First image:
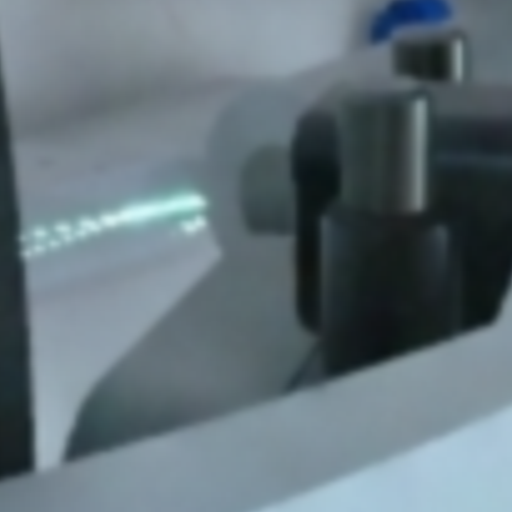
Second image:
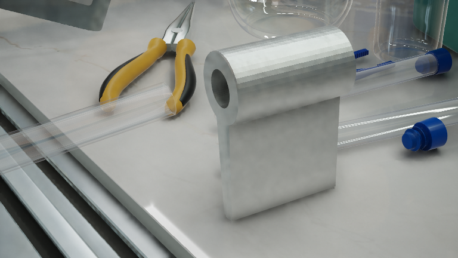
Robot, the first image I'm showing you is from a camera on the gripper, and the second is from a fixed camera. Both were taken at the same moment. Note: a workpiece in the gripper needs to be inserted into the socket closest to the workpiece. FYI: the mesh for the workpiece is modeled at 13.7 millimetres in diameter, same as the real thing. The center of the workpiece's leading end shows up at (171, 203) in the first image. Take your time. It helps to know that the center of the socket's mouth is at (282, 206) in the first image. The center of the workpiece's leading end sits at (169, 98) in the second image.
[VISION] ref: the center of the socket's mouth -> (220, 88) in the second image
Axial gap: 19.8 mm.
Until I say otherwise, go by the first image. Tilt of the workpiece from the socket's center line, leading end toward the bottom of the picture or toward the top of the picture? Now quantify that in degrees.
4 degrees down
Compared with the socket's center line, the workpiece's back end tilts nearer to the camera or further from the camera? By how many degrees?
5 degrees further
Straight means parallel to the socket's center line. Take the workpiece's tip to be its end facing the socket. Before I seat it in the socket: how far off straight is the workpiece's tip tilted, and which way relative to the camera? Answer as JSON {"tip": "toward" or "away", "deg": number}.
{"tip": "toward", "deg": 5}
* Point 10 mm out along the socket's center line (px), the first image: (233, 226)
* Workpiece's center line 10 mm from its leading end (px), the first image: (107, 222)
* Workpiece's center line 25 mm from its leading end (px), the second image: (108, 118)
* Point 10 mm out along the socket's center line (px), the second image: (197, 94)
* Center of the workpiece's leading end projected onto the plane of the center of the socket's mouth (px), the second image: (214, 87)
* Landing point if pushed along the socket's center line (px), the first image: (271, 164)
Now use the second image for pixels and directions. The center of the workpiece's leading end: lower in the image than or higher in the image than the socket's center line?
Higher
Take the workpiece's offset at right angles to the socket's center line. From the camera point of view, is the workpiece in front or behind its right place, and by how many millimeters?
Behind, 5 mm
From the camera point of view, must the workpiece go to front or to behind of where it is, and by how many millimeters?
To front, 5 mm
